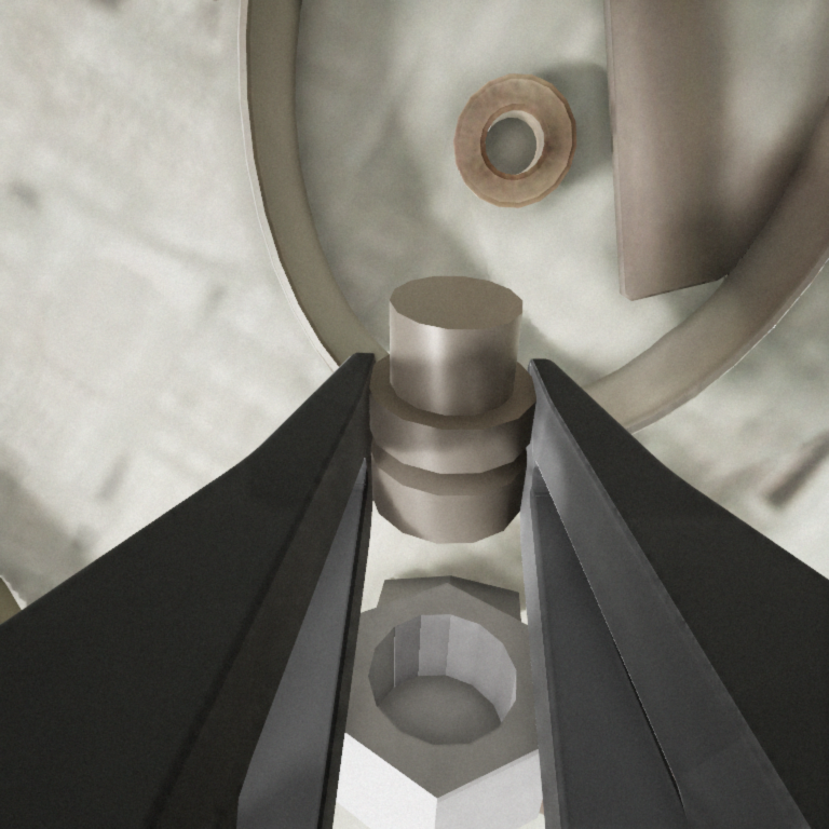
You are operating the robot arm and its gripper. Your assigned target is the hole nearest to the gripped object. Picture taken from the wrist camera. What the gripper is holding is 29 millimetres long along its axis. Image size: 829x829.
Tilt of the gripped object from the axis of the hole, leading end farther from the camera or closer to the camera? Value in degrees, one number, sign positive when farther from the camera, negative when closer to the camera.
+2

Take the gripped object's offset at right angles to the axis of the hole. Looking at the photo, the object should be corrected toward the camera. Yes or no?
Yes

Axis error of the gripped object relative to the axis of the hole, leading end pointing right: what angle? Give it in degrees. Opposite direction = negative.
0

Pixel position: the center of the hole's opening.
[442, 673]

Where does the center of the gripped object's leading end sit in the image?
[445, 489]

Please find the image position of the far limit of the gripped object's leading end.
[449, 445]

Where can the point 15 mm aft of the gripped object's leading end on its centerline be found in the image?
[451, 402]

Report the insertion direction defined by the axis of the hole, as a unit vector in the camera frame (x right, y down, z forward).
[-0.03, 0.85, 0.53]

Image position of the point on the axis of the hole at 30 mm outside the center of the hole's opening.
[453, 538]

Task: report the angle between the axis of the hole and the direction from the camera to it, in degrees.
36
